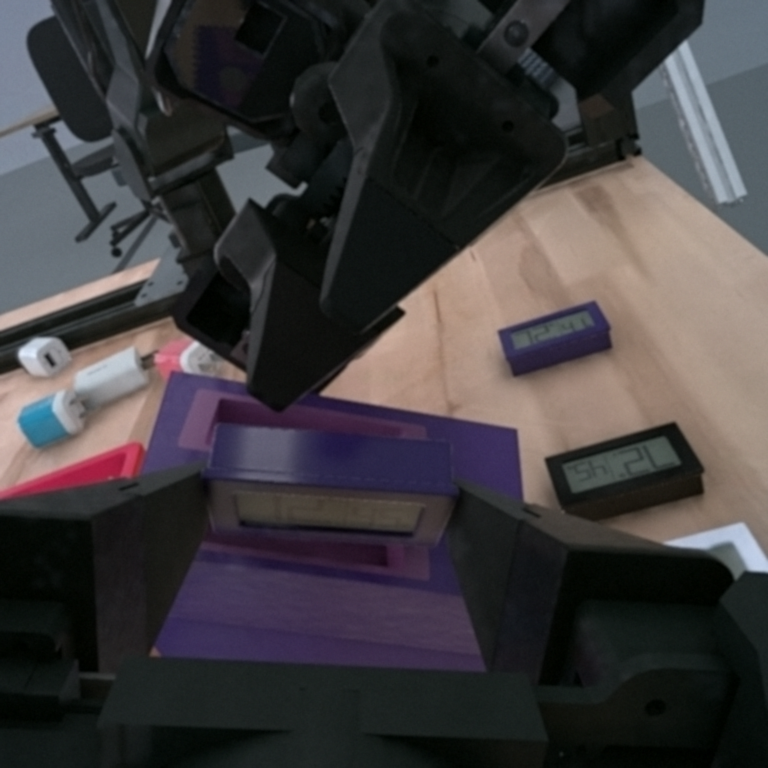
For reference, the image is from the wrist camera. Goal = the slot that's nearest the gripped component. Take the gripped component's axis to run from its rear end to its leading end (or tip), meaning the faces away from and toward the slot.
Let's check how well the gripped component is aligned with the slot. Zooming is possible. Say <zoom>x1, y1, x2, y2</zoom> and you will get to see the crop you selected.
<zoom>130, 350, 540, 760</zoom>
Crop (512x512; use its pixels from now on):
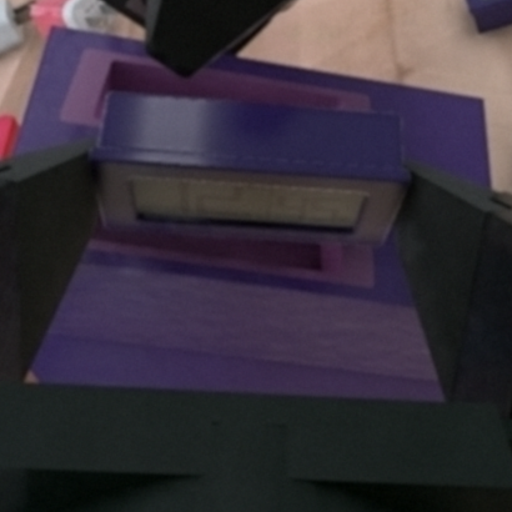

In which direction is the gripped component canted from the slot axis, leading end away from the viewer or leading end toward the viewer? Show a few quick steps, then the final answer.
If it were straight, the gripped component would be seen about 30° from end-on
It's seen about 23° from end-on
Its rear end leans 30 - 23 = 7° toward the viewer, so its leading end points away from the viewer
=> Away

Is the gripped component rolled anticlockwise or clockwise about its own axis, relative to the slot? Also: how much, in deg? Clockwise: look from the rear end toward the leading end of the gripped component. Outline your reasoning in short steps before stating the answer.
Across its leading end, its midline runs from [110, 196] to [380, 215]
Matched to the slot, that would run from [111, 192] to [380, 219]
So it's rolled about 2° anticlockwise
=> Anticlockwise, 2°

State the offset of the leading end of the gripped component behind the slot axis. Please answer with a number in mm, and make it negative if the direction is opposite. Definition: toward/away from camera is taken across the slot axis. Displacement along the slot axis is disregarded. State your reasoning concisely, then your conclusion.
Leading end at [246, 206], slot at [210, 218]
Gap along the axis ≈ 10.8 mm
Pushed straight in, it lands at [239, 229]
Its miss has a component of 2.7 px toward the viewer
Scale that way ≈ 4.08 px/mm
Offset = 2.7 / 4.08 = 0.7 mm
=> -0.7

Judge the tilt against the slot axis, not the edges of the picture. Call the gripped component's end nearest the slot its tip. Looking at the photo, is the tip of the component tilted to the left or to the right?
To the right.

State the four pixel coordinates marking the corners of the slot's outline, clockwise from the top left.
[81, 164], [343, 203], [341, 274], [63, 235]

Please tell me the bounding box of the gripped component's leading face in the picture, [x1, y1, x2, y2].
[104, 164, 380, 248]

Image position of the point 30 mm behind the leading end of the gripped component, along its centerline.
[253, 140]

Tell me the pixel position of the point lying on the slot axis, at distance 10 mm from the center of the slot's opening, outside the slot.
[216, 196]

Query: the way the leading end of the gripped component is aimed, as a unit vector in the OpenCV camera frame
[-0.10, 0.55, 0.83]
